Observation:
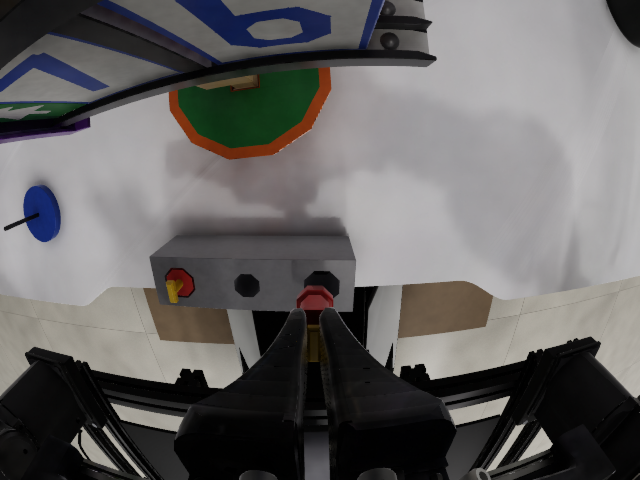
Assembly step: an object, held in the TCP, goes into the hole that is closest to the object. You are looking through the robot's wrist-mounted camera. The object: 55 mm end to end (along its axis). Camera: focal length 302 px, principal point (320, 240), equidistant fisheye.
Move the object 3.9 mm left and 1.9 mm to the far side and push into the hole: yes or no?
No. That move goes the wrong way. Tilt the object's back end 13° to the far side, pivoting on its leading end. Shift the object 3.9 mm right and 1.9 mm to the far side. Then guide it straight in.
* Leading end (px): (314, 302)
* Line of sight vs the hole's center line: 28°
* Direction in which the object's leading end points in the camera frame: [-0.01, -0.11, 0.99]
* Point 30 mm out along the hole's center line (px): (322, 314)
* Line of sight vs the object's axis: 18°
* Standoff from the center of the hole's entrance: 20.7 mm
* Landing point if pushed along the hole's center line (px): (315, 284)
